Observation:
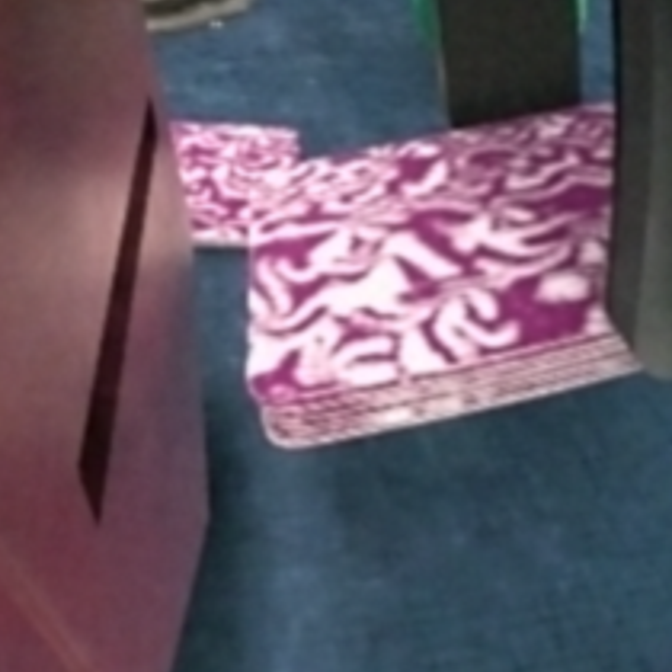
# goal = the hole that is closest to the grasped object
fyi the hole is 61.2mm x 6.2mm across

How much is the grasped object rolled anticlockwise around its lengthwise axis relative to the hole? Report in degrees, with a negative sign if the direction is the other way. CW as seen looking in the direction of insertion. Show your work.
Across its leading end, its midline runs from (245, 259) to (254, 291)
Matched to the hole, that would run from (245, 261) to (254, 289)
So it's rolled about 10° clockwise
Answer: -10
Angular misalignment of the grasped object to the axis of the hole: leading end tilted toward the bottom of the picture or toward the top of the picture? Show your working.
Leading end at (250, 275)
30 mm back along its center line: (489, 224)
If it were straight, that would be at (491, 246)
The difference has a component of 21.9 px toward the top of the picture
At about 8.28 px/mm, that's 21.9 / 8.28 = 2.6 mm
Its back end leans asin(2.6 / 30) = 5° that way, so its leading end points toward the bottom of the picture
Answer: down
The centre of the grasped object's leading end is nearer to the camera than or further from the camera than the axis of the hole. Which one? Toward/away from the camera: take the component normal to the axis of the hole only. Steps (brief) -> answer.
Leading end at (250, 275), hole at (130, 246)
Gap along the axis ≈ 10.1 mm
Pushed straight in, it lands at (168, 285)
Its miss has a component of 33.1 px further from the camera
Scale that way ≈ 1.73 px/mm
Offset = 33.1 / 1.73 = 19.1 mm
Answer: further
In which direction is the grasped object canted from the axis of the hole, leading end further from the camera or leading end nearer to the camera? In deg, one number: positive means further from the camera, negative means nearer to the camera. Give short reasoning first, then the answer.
If it were straight, the grasped object would be seen about 86° from end-on
It's seen about 84° from end-on
Its back end leans 86 - 84 = 2° nearer to the camera, so its leading end points further from the camera
Answer: 2
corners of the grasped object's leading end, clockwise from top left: (245, 177), (252, 204), (256, 443), (245, 405)
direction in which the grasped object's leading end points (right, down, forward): [-0.95, 0.20, 0.22]
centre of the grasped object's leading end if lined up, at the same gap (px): (231, 233)
